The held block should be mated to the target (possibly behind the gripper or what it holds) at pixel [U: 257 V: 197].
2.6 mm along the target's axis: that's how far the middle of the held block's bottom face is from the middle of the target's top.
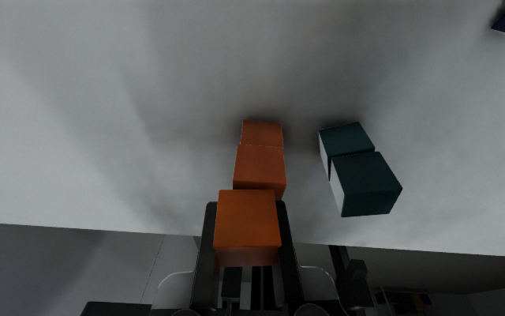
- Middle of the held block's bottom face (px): (245, 203)
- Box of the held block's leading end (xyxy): [218, 188, 273, 216]
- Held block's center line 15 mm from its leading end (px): (246, 232)
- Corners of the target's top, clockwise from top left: (232, 179), (287, 183), (278, 210), (232, 207)
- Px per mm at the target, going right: 2.0
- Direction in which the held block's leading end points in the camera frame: [-0.05, -0.70, 0.71]
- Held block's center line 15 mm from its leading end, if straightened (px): (243, 232)
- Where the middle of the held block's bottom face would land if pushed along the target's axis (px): (245, 199)

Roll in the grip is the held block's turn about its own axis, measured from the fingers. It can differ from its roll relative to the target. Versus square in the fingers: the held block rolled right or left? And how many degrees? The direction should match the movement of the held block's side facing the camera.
1 degree right

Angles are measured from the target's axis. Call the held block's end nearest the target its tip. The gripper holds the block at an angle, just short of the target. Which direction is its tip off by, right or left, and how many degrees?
Left, 5 degrees

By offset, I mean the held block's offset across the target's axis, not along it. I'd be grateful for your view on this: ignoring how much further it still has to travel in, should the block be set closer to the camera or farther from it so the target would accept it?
closer

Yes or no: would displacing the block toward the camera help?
Yes

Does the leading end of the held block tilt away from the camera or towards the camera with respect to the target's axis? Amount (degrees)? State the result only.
2 degrees away
